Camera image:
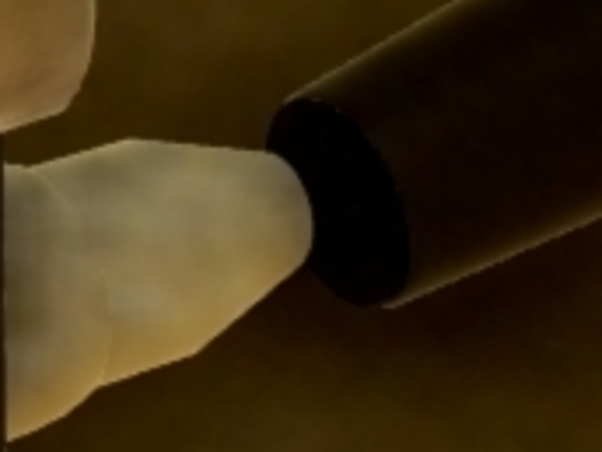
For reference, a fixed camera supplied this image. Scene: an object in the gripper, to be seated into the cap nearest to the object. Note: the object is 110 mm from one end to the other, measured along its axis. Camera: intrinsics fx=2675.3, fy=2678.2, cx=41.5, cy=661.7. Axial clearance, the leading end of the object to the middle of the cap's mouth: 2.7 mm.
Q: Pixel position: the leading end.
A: [273, 212]

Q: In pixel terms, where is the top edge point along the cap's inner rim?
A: [290, 100]

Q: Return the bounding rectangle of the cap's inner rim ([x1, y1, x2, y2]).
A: [269, 97, 413, 306]

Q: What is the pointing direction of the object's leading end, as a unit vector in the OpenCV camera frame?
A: [0.82, -0.32, 0.47]

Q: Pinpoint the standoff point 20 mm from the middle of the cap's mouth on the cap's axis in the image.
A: [93, 327]

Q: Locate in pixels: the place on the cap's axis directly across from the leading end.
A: [307, 219]

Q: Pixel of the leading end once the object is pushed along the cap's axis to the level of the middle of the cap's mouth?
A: [305, 196]

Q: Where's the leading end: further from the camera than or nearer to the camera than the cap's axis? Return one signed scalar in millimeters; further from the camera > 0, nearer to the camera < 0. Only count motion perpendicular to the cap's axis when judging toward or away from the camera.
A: 3

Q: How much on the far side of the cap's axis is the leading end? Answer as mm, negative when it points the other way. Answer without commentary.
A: 3

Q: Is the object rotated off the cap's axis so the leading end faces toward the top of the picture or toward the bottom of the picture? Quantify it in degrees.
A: Down, 7 deg

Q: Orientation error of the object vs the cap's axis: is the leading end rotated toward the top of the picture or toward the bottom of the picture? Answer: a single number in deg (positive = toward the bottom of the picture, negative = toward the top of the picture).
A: 7

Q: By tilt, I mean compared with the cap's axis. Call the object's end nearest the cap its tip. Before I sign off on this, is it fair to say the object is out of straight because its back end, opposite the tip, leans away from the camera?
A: No

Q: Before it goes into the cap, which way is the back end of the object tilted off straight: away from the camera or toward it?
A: The back end is tilted 6° toward the camera.
